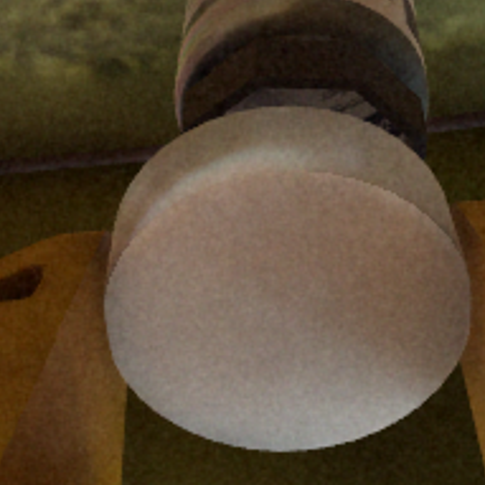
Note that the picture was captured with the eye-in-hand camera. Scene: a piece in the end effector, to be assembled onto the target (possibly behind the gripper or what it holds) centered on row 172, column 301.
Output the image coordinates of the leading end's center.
(282, 247)

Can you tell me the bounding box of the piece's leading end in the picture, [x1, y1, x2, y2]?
[114, 103, 451, 370]

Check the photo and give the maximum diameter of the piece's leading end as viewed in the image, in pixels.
338 px

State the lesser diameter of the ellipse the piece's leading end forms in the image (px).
266 px

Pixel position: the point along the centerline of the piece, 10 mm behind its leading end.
(288, 320)

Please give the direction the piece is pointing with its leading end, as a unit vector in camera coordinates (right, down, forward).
[-0.01, -0.46, 0.89]

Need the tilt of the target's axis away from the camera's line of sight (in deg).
44°

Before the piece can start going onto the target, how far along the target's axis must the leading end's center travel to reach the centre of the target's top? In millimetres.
11.4 mm

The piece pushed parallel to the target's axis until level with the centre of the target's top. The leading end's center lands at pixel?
(283, 166)

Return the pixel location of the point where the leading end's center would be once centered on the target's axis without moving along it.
(302, 252)

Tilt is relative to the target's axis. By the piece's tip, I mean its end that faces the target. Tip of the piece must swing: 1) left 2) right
2

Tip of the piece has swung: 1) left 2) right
1

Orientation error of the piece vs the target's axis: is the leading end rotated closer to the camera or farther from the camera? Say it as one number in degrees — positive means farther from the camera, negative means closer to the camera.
8

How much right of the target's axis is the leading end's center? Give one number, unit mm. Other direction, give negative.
-2.0

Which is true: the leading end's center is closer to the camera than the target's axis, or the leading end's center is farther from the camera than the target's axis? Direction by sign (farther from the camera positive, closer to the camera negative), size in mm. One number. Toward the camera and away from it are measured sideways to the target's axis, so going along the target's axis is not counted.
-0.8

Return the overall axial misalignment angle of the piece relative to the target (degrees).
8°
